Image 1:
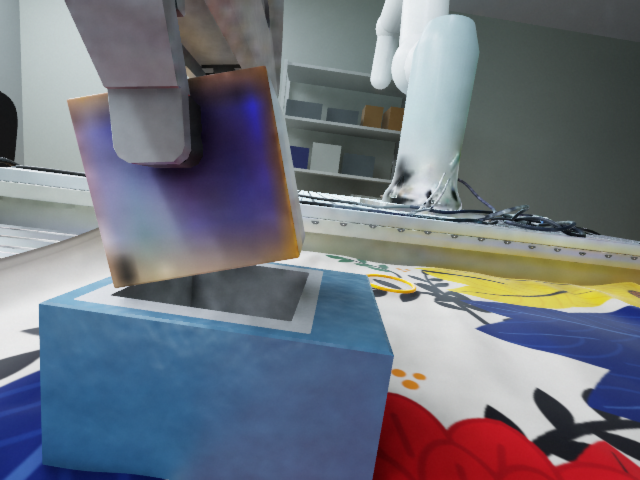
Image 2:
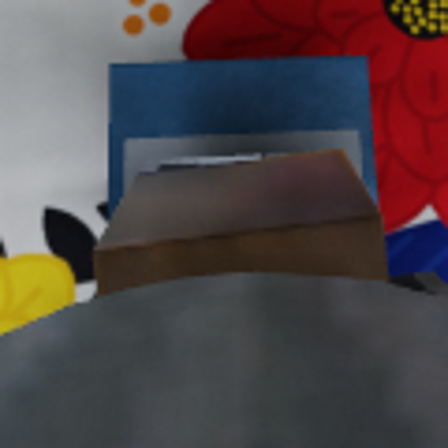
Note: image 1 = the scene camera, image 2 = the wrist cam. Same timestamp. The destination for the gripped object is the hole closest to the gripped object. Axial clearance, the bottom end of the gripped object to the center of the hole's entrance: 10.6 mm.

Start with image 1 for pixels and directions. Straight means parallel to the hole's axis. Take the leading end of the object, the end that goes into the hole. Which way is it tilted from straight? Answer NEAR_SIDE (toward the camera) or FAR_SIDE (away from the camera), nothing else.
NEAR_SIDE
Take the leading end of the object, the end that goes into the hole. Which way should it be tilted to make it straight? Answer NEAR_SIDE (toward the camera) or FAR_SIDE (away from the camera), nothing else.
FAR_SIDE
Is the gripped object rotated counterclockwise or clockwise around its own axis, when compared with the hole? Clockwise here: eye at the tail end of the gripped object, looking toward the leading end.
Counterclockwise
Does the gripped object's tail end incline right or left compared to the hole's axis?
Left
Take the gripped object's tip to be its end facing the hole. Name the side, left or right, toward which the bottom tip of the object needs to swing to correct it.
left
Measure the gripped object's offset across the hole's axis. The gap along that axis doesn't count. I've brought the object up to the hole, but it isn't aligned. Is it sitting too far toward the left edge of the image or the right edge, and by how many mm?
The left edge, 1 mm
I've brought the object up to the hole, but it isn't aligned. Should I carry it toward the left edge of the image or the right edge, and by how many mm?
The right edge, 1 mm
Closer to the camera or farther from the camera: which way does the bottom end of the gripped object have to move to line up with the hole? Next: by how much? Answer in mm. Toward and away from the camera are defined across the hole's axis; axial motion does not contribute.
Farther, 1 mm
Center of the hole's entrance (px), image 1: (231, 281)
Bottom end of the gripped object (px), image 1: (231, 257)
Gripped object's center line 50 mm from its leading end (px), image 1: (205, 130)
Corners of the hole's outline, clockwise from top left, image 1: (109, 295), (193, 256), (309, 272), (291, 321)
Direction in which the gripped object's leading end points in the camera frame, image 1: [0.16, 0.98, 0.12]
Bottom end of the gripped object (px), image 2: (251, 262)
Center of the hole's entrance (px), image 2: (247, 258)
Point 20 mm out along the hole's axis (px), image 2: (248, 264)
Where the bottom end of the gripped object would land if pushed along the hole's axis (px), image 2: (251, 259)
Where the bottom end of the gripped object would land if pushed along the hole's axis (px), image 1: (229, 282)
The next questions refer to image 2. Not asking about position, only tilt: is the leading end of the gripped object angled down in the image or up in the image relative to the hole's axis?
Up
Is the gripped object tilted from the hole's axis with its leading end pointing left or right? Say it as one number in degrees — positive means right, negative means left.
1
